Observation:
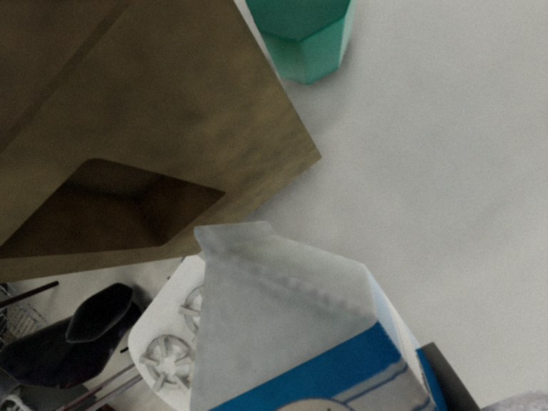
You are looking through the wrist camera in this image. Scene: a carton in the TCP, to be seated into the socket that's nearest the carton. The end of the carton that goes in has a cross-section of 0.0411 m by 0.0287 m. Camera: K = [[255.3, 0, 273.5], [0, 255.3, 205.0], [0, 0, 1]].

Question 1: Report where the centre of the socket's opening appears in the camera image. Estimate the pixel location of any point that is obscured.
(139, 217)

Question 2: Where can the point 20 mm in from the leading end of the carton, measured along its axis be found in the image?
(280, 290)

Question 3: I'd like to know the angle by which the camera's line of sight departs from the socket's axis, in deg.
63

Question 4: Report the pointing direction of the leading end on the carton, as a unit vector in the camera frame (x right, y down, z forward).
[-0.53, -0.83, 0.19]

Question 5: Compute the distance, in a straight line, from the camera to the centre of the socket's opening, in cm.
7.2 cm

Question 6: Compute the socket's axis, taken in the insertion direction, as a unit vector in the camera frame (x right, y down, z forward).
[-0.54, -0.80, 0.27]

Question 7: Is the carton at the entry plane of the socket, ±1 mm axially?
no

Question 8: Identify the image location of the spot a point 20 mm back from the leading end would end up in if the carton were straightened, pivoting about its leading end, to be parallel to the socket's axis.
(280, 290)

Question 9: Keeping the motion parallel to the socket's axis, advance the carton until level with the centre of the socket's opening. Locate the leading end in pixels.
(214, 182)

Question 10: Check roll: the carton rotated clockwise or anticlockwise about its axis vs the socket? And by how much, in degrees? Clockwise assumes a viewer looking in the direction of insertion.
1° anticlockwise

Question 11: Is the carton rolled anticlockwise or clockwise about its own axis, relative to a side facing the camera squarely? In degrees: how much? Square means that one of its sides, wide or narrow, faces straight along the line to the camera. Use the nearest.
23° anticlockwise

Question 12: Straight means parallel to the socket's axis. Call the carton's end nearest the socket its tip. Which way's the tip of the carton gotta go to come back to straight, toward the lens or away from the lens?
Away

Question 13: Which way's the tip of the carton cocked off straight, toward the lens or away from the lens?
Toward

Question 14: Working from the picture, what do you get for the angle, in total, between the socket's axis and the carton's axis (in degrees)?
4
